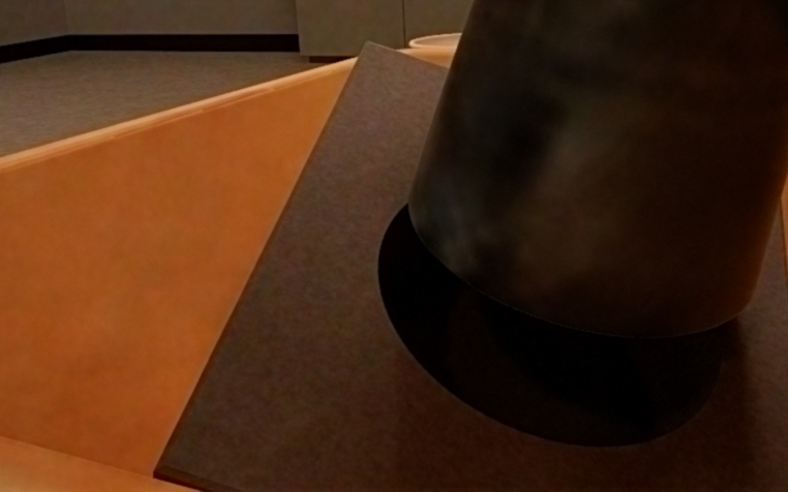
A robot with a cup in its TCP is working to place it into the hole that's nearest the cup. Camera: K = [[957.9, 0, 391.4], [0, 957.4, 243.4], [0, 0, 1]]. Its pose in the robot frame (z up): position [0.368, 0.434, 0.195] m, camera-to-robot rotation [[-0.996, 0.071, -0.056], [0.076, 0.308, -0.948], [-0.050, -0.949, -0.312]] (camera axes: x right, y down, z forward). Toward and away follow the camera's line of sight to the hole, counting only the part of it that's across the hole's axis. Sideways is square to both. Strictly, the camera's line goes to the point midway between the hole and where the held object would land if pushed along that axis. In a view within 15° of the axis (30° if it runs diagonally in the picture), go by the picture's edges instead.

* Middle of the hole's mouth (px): (551, 294)
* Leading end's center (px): (579, 228)
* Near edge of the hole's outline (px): (488, 420)
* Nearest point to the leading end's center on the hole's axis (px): (568, 262)
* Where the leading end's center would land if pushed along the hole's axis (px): (563, 260)
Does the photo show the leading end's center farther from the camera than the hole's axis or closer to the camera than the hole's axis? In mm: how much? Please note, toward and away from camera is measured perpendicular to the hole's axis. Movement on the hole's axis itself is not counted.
11.6 mm farther
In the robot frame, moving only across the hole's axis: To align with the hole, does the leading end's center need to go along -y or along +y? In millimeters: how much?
9.7 mm +y
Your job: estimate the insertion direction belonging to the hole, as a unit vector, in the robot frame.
[0.22, -0.47, -0.85]
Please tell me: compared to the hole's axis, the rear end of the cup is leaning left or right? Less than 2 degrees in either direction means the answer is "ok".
Left
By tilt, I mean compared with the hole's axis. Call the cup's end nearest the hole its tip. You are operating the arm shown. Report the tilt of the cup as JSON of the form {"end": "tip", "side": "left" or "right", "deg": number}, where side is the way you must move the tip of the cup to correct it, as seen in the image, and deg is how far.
{"end": "tip", "side": "left", "deg": 9}
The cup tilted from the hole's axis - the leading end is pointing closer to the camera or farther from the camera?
Closer
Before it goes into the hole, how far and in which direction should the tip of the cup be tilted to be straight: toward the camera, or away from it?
9° away from the camera
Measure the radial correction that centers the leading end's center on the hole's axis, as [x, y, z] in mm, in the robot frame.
[5.0, 9.7, -4.1]
